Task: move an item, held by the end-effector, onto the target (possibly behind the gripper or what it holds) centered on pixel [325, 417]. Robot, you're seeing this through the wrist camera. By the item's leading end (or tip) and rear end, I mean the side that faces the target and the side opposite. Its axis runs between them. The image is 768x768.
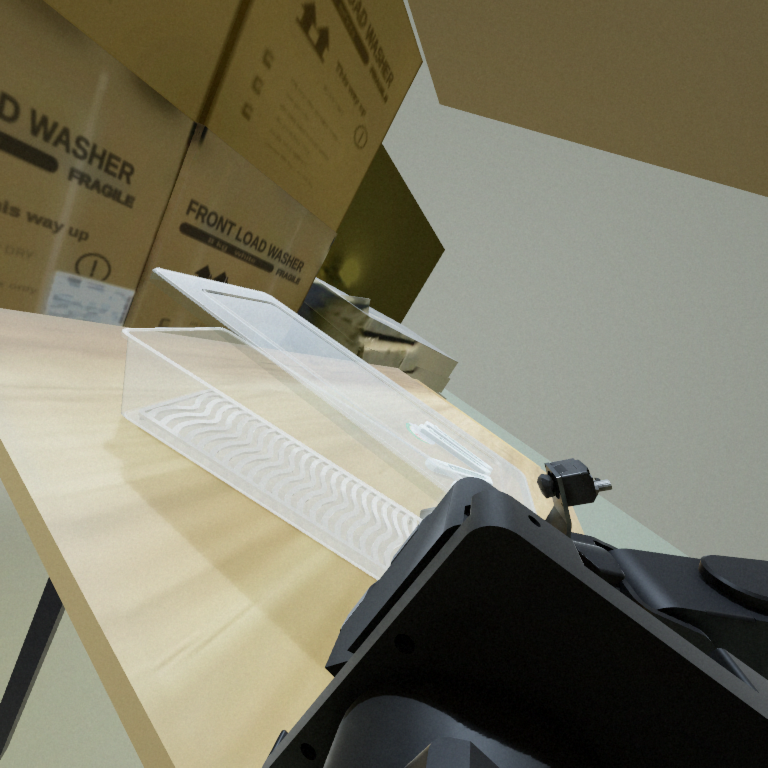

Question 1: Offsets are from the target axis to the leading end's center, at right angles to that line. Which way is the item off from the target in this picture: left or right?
right

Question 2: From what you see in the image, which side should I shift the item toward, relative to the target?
The left

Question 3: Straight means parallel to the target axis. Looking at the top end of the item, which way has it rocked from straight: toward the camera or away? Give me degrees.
Toward the camera, 3°

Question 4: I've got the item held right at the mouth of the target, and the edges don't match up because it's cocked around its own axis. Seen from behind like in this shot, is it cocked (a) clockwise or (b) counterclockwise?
a

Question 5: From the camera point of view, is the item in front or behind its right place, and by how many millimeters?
In front, 20.3 mm

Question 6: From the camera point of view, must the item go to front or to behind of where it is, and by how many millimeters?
To behind, 20.3 mm

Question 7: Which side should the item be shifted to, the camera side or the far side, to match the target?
The far side, 20.3 mm.
